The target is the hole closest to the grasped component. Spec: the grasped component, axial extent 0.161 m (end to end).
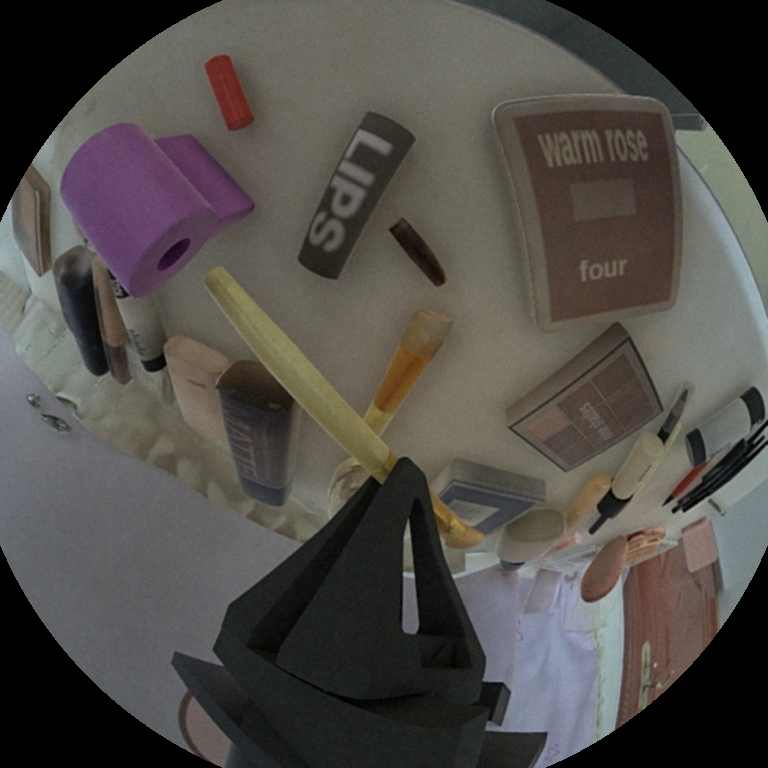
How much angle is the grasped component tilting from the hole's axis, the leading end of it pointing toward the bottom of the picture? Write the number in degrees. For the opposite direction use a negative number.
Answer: -3

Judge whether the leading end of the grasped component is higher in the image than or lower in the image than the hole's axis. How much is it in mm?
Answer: higher, 4.3 mm

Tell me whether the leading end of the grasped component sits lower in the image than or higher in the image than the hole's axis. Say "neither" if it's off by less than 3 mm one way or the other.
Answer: higher

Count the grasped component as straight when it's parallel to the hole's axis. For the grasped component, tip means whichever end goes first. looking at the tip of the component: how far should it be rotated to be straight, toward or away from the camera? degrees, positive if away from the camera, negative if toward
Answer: -3°

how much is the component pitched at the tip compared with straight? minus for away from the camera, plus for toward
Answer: -3°

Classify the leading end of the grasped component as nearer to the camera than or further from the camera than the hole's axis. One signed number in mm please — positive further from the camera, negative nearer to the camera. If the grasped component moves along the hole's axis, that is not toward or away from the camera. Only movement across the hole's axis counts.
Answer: 3.8

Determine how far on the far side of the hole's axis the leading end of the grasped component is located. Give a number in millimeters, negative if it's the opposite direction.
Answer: 3.8
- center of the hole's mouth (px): (173, 254)
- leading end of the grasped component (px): (211, 273)
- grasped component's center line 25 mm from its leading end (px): (265, 337)
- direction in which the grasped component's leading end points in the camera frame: [-0.58, -0.71, -0.40]
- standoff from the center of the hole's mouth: 11.2 mm
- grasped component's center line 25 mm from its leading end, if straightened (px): (268, 334)
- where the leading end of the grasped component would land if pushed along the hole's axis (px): (187, 247)
